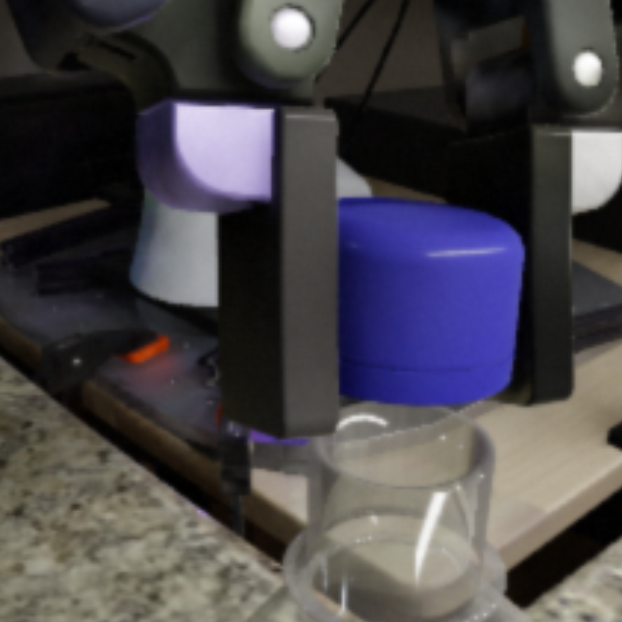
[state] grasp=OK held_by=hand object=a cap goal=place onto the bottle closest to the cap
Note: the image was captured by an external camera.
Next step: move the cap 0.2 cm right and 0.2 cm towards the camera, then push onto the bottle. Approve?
No. Swing the cap's upper end 7° towards the camera, pivoting on its lower end. Then make that move, and push it straight on.
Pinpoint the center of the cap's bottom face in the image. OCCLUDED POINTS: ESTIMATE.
(396, 364)
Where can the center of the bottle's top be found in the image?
(402, 443)
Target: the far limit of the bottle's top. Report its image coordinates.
(405, 399)
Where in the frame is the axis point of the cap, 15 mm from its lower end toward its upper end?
(408, 251)
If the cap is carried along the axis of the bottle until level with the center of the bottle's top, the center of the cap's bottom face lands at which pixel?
(391, 436)
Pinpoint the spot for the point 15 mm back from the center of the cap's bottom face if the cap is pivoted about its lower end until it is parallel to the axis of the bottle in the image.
(405, 255)
